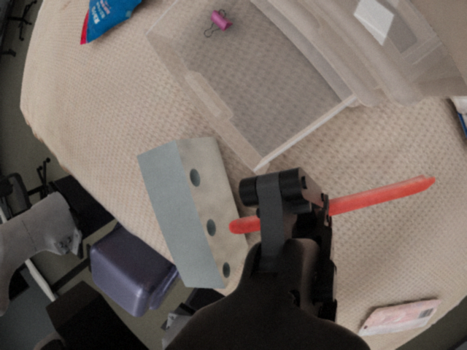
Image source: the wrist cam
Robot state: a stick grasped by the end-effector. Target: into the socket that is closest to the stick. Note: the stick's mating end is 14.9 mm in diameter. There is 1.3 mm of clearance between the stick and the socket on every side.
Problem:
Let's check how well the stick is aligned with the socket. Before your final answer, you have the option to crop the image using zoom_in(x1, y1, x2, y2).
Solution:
zoom_in(180, 170, 280, 270)
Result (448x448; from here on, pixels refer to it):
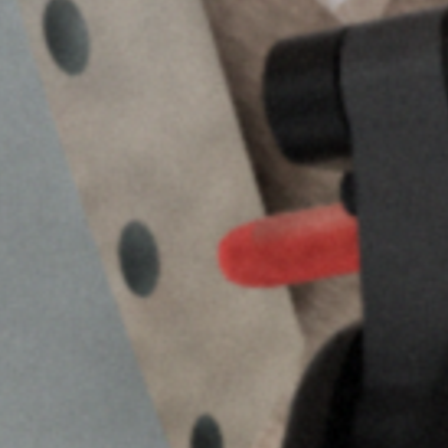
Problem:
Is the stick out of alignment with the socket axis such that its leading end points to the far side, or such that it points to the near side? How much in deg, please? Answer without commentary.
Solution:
1° to the near side
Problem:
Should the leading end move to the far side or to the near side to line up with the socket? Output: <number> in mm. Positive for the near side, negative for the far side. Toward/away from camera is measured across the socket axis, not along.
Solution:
2
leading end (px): (226,259)
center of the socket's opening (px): (139,258)
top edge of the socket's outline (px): (134,219)
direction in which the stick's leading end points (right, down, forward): [-0.91, 0.23, 0.35]
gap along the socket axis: 20 mm
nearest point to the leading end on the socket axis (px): (222,248)
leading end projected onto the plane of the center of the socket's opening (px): (144,269)
